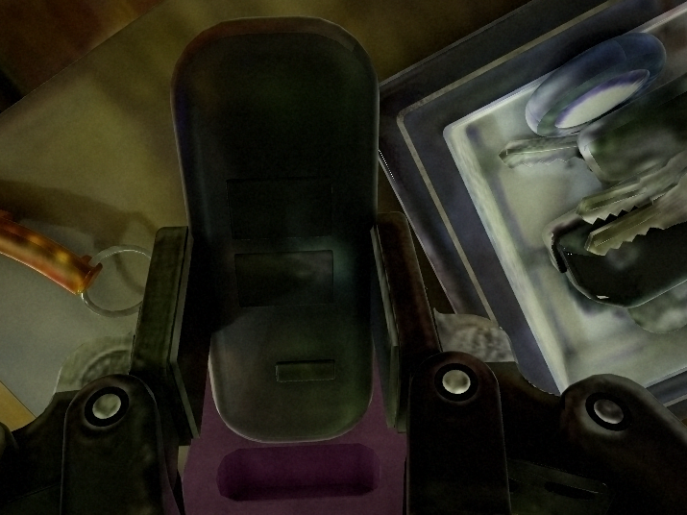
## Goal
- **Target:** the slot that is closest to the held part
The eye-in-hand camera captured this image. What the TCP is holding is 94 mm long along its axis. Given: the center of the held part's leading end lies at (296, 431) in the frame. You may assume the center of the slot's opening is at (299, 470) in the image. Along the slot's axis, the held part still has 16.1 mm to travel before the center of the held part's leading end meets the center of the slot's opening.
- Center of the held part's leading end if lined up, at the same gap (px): (296, 418)
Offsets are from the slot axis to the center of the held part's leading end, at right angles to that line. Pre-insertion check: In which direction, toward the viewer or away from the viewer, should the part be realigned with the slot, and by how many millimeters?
Away from the viewer, 4.5 mm
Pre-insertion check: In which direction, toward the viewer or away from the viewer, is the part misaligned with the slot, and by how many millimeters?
Toward the viewer, 4.5 mm
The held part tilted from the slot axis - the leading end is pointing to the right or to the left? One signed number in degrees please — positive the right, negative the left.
1
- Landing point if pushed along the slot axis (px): (298, 483)
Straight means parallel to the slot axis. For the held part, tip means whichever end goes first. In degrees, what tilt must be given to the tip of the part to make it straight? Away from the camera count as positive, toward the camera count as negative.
-7°
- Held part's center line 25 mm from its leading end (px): (291, 347)
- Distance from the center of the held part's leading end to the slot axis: 4.5 mm
